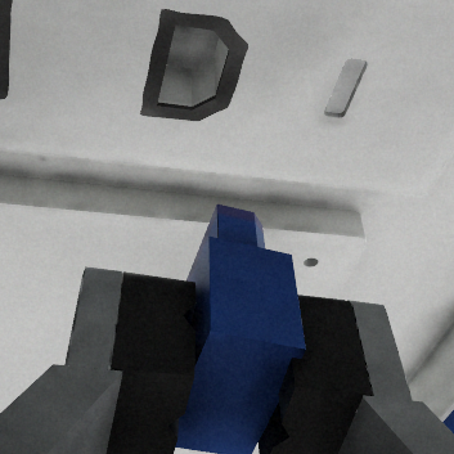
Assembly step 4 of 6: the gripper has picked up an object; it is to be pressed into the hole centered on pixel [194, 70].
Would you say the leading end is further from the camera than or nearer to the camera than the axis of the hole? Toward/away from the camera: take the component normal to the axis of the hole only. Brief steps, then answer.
Leading end at (224, 250), hole at (194, 70)
Gap along the axis ≈ 29.1 mm
Pushed straight in, it lands at (218, 119)
Its miss has a component of 49.6 px further from the camera
Scale that way ≈ 4.14 px/mm
Offset = 49.6 / 4.14 = 12.0 mm
=> Further
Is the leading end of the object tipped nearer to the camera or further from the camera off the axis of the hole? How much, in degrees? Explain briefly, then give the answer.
If it were straight, the object would be seen about 54° from end-on
It's seen about 42° from end-on
Its tail end leans 54 - 42 = 12° nearer to the camera, so its leading end points further from the camera
=> Further, 12°
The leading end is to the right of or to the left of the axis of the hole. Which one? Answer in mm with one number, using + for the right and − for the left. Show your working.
Leading end at (224, 250), hole at (194, 70)
Gap along the axis ≈ 29.1 mm
Pushed straight in, it lands at (218, 119)
Its miss has a component of 22.0 px to the right
Scale that way ≈ 5.62 px/mm
Offset = 22.0 / 5.62 = 3.9 mm
=> +3.9
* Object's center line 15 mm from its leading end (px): (227, 325)
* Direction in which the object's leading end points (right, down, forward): [-0.08, -0.48, 0.87]
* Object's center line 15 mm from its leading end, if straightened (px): (229, 339)
